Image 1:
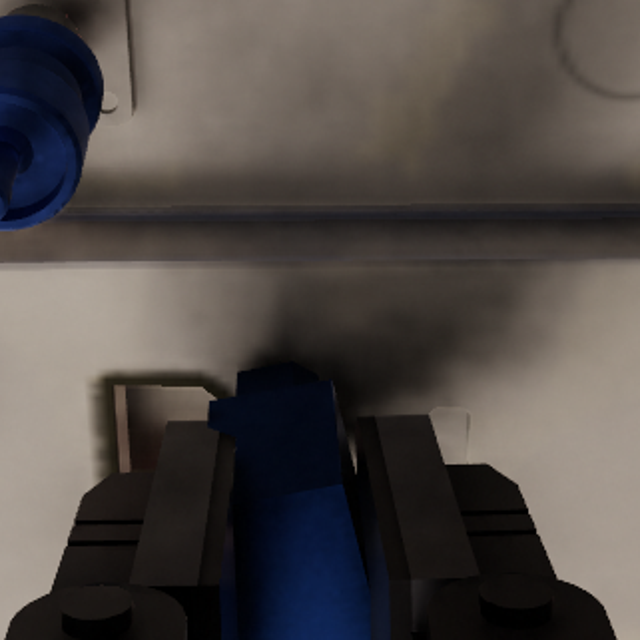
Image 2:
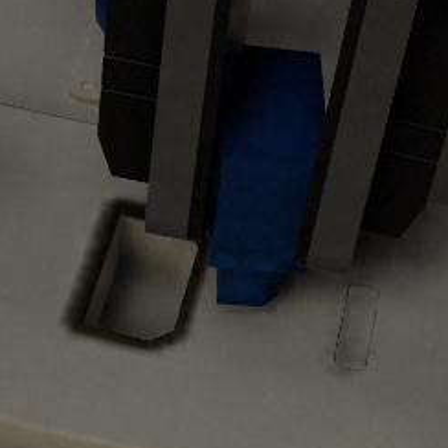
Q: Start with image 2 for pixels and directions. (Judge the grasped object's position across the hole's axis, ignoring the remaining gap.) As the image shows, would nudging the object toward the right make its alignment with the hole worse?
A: Yes
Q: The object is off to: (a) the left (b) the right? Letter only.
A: b
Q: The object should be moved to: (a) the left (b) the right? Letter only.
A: a
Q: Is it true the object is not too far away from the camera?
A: No
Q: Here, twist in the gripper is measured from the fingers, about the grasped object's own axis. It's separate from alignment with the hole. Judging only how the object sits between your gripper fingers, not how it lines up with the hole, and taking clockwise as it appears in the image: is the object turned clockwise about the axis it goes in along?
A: No
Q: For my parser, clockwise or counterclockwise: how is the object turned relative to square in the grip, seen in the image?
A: counterclockwise
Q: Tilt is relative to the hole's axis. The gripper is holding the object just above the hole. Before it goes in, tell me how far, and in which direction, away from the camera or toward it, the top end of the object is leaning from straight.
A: 5 degrees, away from the camera
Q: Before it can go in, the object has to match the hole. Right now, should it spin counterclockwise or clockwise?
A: clockwise
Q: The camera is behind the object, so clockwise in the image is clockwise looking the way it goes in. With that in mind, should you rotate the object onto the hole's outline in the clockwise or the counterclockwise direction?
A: Rotate it in the clockwise direction.
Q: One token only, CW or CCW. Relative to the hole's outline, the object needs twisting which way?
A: CW
